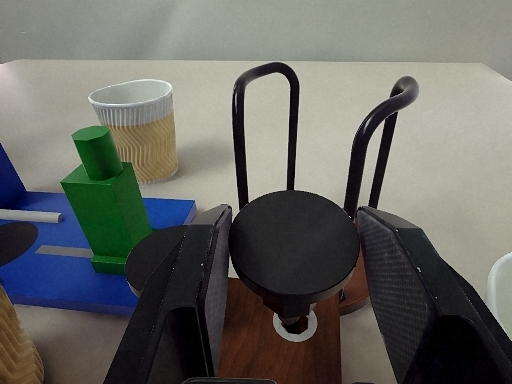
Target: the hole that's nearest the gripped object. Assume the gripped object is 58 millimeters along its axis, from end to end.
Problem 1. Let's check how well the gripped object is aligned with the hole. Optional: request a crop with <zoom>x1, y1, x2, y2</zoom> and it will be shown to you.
<zoom>240, 220, 370, 350</zoom>
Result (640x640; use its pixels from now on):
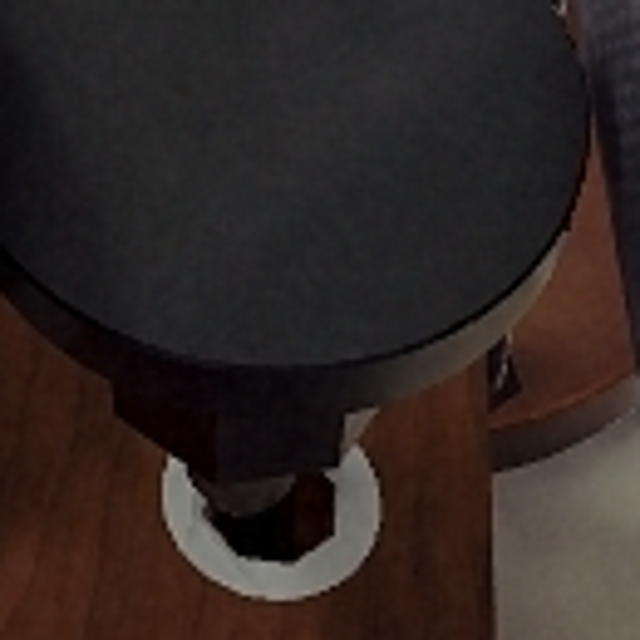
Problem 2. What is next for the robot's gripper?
Swing the gripped object's rear end 9.8° further from the camera, pivoting on its lower end. Move the gripped object 3 mm to the right and 3 mm further from the camera. Then slide it straight in.
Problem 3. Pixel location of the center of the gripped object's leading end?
(239, 475)
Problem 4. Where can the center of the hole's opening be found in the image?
(270, 495)
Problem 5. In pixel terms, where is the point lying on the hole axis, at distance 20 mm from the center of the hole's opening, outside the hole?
(278, 357)
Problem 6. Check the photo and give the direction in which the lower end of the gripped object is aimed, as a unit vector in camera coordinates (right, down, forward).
[0.05, 0.71, 0.70]
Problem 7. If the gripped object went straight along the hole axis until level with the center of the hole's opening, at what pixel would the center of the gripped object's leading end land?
(237, 520)
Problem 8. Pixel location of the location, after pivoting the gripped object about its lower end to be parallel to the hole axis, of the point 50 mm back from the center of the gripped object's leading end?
(253, 52)
